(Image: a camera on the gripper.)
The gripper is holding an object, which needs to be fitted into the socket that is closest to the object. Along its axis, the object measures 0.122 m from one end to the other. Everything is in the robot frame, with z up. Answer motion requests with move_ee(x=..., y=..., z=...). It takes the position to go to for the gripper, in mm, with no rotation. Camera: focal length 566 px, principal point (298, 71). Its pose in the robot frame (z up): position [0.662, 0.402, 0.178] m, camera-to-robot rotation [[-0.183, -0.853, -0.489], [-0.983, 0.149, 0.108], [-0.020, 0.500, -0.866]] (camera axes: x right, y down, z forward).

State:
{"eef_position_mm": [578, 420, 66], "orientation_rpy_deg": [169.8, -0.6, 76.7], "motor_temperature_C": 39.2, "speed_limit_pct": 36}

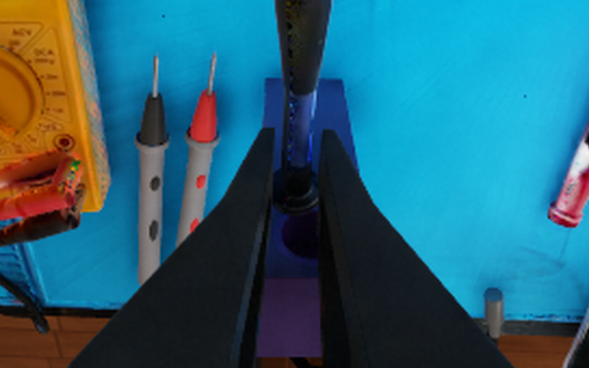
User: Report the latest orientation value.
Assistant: [169.8, -0.6, 76.7]
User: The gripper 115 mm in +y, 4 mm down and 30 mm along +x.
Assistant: move_ee(x=608, y=535, z=62)
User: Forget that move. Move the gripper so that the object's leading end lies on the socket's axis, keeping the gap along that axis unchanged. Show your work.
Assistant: Now at [578, 420, 66]
Move by [-1, -5, 2]
x: 578 - 1 = 577
y: 420 - 5 = 415
z: 66 + 2 = 68
=> move_ee(x=577, y=415, z=68)
